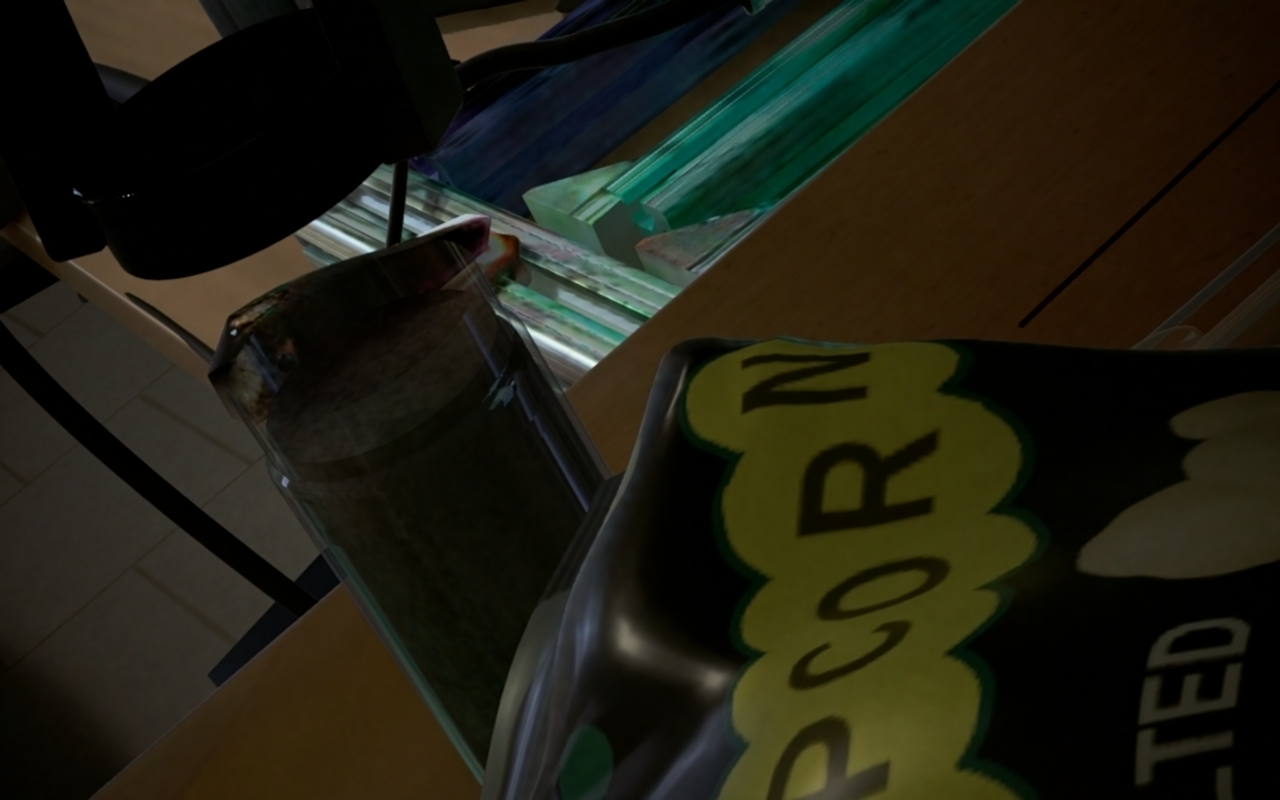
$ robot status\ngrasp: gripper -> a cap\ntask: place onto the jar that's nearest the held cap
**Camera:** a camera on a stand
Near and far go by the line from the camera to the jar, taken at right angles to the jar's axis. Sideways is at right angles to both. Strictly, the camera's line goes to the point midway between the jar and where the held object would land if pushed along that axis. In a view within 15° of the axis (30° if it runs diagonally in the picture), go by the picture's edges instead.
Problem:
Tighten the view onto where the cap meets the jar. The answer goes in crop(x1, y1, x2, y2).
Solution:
crop(0, 0, 650, 650)
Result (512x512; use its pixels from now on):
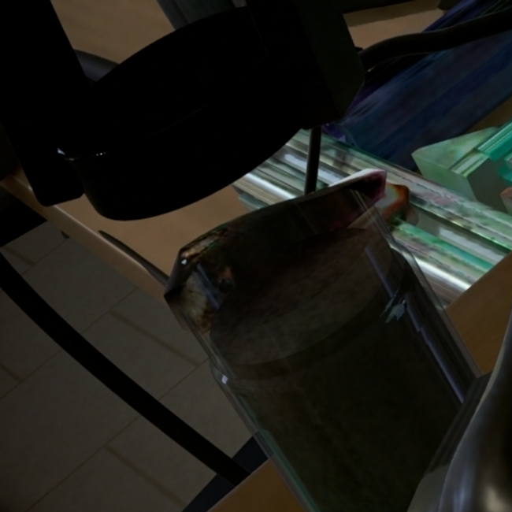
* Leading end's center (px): x=208, y=140
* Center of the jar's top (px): x=299, y=293
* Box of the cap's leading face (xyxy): [94, 64, 325, 222]
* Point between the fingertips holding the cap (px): x=210, y=149
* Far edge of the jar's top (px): x=274, y=253
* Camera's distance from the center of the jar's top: 32.6 cm
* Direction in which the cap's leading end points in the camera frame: [0.42, 0.76, 0.50]
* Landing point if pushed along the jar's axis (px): x=300, y=287

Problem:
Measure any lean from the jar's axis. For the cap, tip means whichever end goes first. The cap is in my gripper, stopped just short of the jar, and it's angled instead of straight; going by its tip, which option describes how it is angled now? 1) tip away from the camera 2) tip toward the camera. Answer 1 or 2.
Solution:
2

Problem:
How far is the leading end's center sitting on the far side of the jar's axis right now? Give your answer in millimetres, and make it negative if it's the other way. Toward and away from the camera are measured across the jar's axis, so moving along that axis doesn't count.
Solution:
1.7
